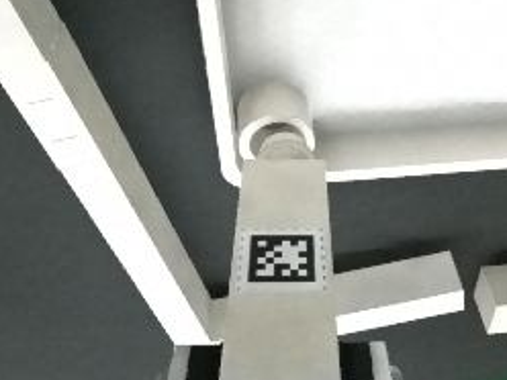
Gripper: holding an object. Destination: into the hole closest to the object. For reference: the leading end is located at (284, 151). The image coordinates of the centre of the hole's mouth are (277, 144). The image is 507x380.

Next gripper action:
Tilt the object's rear end 4.1° right and 5.5° to the far side, pivoting on its leading end. Shift the object 3 mm left and 4 mm to the far side. Then slide it straight in.
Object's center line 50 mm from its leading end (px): (283, 234)
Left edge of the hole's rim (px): (249, 147)
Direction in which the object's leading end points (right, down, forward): [-0.04, -0.58, 0.81]
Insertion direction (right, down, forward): [-0.11, -0.65, 0.75]
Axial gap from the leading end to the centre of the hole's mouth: 9 mm
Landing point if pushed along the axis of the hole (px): (283, 137)
